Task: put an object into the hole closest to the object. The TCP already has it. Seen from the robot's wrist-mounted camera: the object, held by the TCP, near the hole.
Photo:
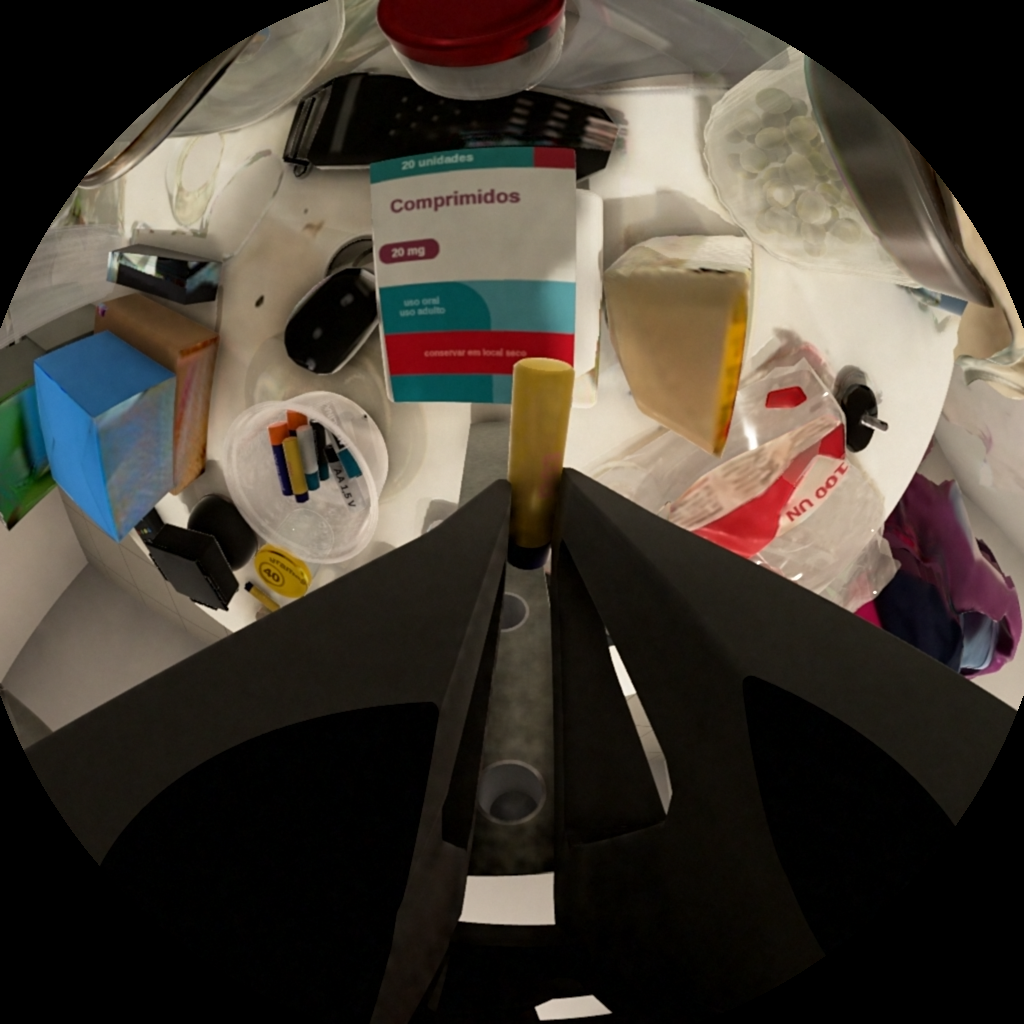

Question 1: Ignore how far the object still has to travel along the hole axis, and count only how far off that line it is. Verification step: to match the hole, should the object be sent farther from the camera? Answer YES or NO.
YES

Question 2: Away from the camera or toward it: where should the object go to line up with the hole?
Away from it

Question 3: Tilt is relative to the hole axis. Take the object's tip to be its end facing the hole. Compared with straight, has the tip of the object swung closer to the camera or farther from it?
farther

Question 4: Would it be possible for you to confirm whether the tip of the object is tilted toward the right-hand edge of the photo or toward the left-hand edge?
It is tilted toward the left-hand edge.

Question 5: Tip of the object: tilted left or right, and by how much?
Left by 5°

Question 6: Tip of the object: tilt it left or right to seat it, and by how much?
Right by 5°

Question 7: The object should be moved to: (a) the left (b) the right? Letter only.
a

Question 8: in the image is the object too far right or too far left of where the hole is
too far right

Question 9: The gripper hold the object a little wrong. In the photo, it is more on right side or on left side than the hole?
Right side
